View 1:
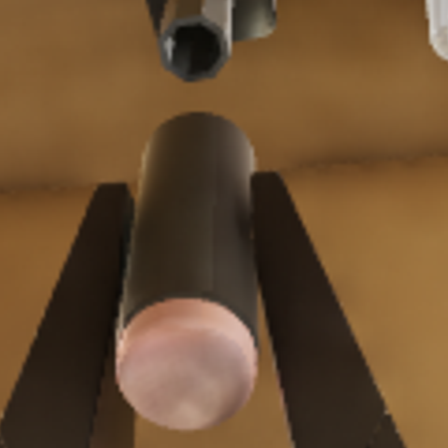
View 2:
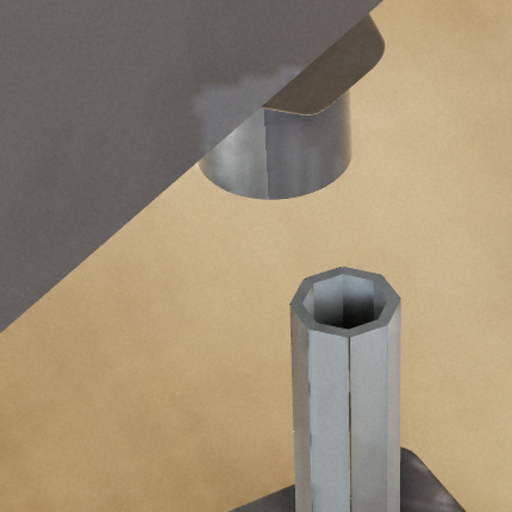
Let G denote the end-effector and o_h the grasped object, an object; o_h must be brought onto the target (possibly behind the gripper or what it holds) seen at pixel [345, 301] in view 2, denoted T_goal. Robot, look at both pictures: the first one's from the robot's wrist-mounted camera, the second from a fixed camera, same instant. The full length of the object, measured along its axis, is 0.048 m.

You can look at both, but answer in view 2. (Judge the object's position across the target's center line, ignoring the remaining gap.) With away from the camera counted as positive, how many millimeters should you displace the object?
4 mm

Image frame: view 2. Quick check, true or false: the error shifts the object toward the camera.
True

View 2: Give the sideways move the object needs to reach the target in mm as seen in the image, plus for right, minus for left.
+8 mm

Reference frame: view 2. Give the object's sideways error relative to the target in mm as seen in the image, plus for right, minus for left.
-8 mm
